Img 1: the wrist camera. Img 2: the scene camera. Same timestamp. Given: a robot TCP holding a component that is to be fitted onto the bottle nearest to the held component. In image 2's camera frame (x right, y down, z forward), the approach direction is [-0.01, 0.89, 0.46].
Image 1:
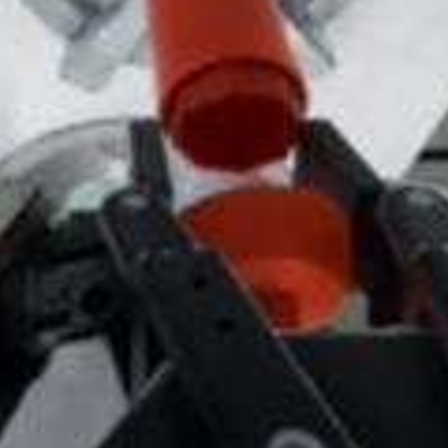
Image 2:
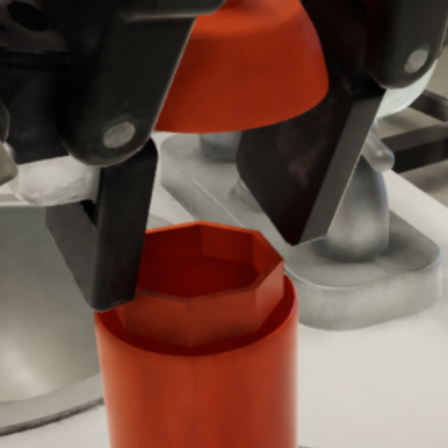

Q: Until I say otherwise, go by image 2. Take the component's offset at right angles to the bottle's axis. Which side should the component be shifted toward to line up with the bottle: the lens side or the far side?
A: the far side

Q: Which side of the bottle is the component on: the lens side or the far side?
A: the lens side

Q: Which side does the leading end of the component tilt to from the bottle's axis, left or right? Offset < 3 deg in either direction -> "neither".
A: neither

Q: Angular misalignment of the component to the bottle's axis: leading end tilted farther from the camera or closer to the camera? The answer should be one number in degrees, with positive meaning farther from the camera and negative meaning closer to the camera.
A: 1

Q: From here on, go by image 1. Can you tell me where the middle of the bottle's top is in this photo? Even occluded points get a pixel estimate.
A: [237, 136]

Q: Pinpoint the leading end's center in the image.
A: [252, 240]

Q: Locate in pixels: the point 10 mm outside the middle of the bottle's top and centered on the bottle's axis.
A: [243, 171]

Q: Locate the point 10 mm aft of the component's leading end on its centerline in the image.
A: [260, 287]

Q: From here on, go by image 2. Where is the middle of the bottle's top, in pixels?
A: [193, 258]

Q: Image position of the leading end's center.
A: [211, 89]

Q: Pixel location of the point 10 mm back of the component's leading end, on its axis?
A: [207, 24]

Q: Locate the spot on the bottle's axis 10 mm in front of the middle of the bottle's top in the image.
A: [191, 204]

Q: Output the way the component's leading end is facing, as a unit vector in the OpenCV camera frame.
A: [0.01, 0.88, 0.48]

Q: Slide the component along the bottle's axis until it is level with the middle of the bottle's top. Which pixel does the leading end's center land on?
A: [217, 268]

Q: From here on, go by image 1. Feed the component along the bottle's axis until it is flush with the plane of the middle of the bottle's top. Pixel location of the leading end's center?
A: [233, 120]
